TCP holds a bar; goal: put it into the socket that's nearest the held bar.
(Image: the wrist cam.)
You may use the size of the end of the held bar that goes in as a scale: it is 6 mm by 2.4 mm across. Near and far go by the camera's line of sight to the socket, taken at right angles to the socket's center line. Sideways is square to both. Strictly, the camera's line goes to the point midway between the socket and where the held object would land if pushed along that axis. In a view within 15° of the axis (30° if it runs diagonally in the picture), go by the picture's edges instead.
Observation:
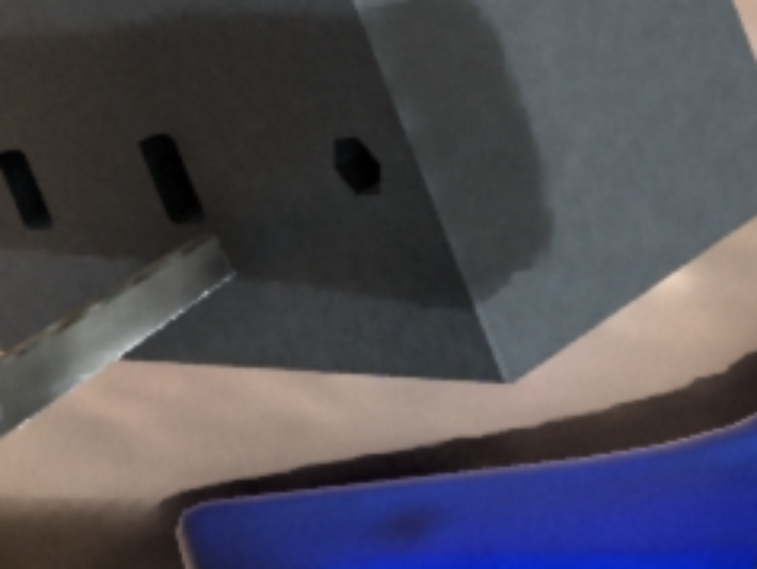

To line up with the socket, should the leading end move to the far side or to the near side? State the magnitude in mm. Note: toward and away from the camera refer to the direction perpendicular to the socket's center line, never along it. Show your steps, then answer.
Leading end at [222, 252], socket at [171, 179]
Gap along the axis ≈ 1.0 mm
Pushed straight in, it lands at [229, 247]
Its miss has a component of 15.4 px to the near side
Scale that way ≈ 5.37 px/mm
Offset = 15.4 / 5.37 = 2.9 mm
=> 2.9 mm to the far side

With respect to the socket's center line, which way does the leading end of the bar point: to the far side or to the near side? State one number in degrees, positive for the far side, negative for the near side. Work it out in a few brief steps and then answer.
Leading end at [222, 252]
20 mm back along its center line: [74, 344]
If it were straight, that would be at [71, 341]
The difference has a component of 1.1 px to the near side
At about 4.93 px/mm, that's 1.1 / 4.93 = 0.2 mm
Its back end leans asin(0.2 / 20) = 1° that way, so its leading end points to the far side
=> 1

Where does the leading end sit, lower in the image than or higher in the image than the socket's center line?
Lower

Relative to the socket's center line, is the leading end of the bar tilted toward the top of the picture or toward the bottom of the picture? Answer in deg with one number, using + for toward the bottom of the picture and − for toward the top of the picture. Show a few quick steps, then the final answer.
Leading end at [222, 252]
20 mm back along its center line: [74, 344]
If it were straight, that would be at [71, 341]
The difference has a component of 4.0 px toward the bottom of the picture
At about 10.57 px/mm, that's 4.0 / 10.57 = 0.4 mm
Its back end leans asin(0.4 / 20) = 1° that way, so its leading end points toward the top of the picture
=> -1
